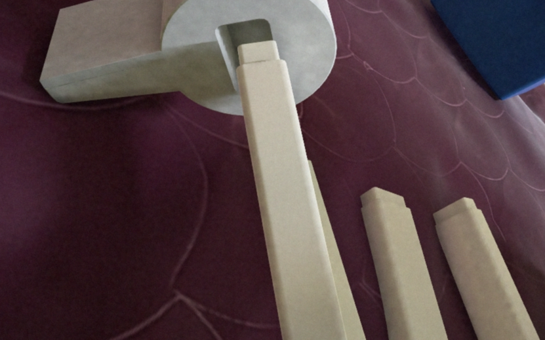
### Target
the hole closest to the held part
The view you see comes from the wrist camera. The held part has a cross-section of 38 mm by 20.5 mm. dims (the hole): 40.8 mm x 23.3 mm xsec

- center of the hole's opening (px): x=250, y=58
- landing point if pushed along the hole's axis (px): x=257, y=58
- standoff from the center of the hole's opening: 5 mm
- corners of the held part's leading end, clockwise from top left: x=237, y=45, x=276, y=39, x=276, y=83, x=243, y=88
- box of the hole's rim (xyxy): [212, 17, 282, 94]

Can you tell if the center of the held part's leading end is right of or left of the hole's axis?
right

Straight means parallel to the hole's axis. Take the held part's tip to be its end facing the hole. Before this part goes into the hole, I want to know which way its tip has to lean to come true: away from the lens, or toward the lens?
Away from the lens
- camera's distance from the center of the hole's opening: 20.8 cm
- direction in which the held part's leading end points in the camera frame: [-0.20, -0.92, 0.33]
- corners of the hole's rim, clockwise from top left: x=212, y=26, x=268, y=17, x=282, y=86, x=236, y=94

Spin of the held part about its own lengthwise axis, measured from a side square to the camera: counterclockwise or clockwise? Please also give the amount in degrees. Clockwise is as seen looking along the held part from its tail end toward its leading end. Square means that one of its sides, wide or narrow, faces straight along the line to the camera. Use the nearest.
4° clockwise

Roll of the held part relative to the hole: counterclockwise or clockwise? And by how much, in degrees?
7° clockwise

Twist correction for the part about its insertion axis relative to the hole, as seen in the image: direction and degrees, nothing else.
counterclockwise 7°
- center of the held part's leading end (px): x=258, y=65
